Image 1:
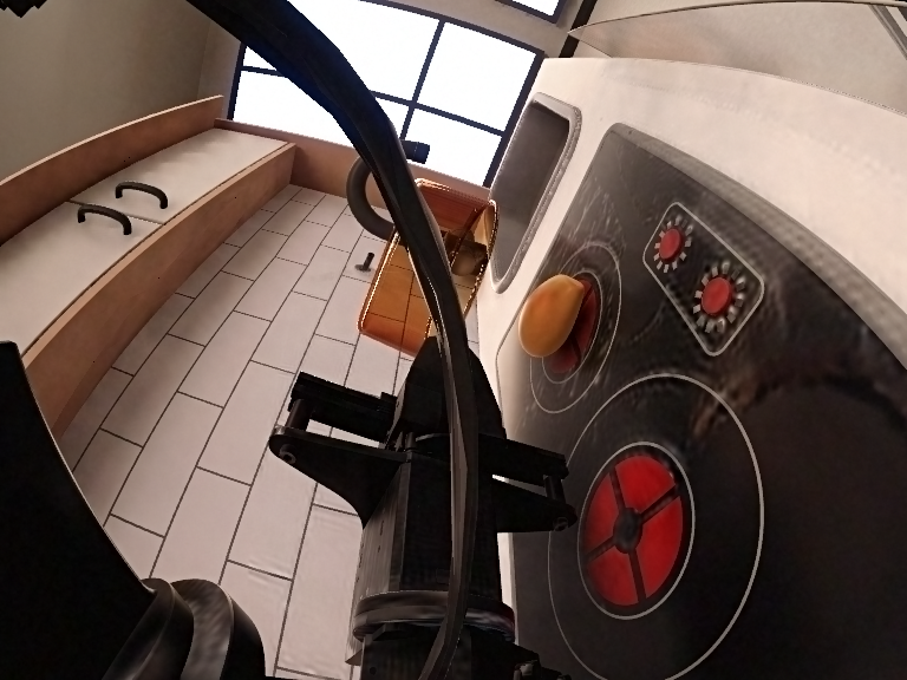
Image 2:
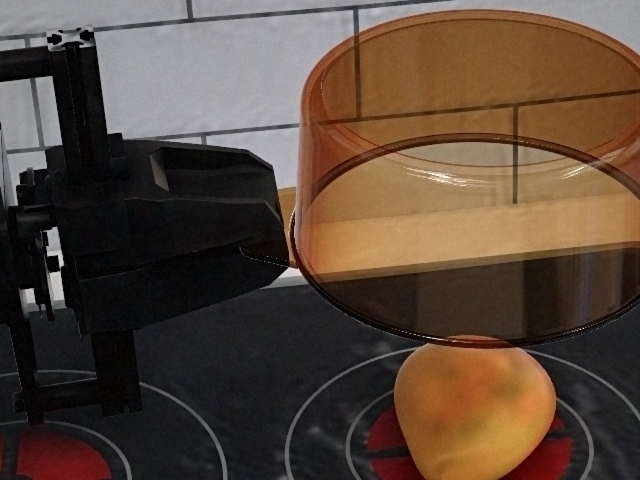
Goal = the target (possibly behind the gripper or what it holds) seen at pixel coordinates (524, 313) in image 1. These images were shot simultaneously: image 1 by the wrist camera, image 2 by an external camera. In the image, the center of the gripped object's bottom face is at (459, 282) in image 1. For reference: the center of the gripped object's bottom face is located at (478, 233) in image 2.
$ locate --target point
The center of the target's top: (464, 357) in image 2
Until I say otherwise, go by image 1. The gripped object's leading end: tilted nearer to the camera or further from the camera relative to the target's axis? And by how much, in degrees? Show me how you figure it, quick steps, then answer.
If it were straight, the gripped object would be seen about 81° from end-on
It's seen about 79° from end-on
Its tail end leans 81 - 79 = 2° nearer to the camera, so its leading end points further from the camera
=> 2° further

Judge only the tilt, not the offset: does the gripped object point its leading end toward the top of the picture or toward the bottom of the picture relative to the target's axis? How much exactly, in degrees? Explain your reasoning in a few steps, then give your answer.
Leading end at (459, 282)
30 mm back along its center line: (400, 259)
If it were straight, that would be at (398, 264)
The difference has a component of 5.3 px toward the top of the picture
At about 2.13 px/mm, that's 5.3 / 2.13 = 2.5 mm
Its tail end leans asin(2.5 / 30) = 5° that way, so its leading end points toward the bottom of the picture
=> 5° down

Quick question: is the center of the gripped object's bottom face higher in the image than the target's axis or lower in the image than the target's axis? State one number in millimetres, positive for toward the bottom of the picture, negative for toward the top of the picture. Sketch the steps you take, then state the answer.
Leading end at (459, 282), target at (524, 313)
Gap along the axis ≈ 36.1 mm
Pushed straight on, it lands at (527, 304)
Its miss has a component of 9.4 px toward the top of the picture
Scale that way ≈ 2.0 px/mm
Offset = 9.4 / 2.0 = 4.7 mm
=> -4.7
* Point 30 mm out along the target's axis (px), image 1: (468, 295)
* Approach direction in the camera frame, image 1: [0.95, 0.27, 0.19]
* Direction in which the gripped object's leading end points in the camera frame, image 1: [0.91, 0.34, 0.23]
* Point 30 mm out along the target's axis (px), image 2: (463, 249)
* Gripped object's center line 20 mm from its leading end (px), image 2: (480, 157)
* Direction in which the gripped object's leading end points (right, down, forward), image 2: [0.03, 0.83, 0.56]
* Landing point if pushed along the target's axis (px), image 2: (478, 365)

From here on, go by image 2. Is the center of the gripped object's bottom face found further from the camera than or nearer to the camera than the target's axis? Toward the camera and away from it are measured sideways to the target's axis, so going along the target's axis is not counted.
Nearer

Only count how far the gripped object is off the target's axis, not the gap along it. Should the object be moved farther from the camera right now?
Yes

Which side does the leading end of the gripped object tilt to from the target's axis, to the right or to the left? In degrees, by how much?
2° left
